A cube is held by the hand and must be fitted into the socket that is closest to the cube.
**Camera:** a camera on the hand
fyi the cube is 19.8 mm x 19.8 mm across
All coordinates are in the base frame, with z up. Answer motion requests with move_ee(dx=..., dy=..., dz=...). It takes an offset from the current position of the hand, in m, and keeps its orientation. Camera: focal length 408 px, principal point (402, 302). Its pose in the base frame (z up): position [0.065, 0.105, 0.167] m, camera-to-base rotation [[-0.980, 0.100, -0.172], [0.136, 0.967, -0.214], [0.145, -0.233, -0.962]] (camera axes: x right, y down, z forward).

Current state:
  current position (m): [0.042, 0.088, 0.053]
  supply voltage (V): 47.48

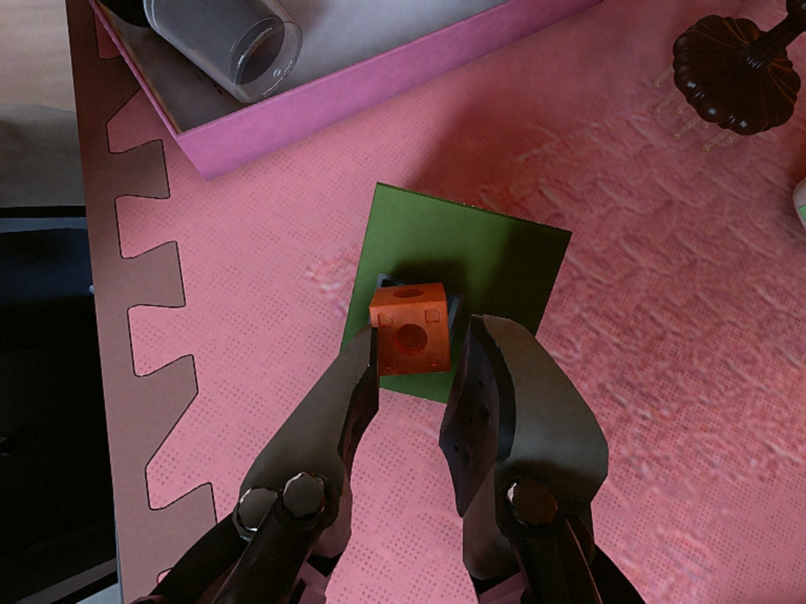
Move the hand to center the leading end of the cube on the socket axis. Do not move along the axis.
move_ee(dx=0.000, dy=0.003, dz=-0.002)
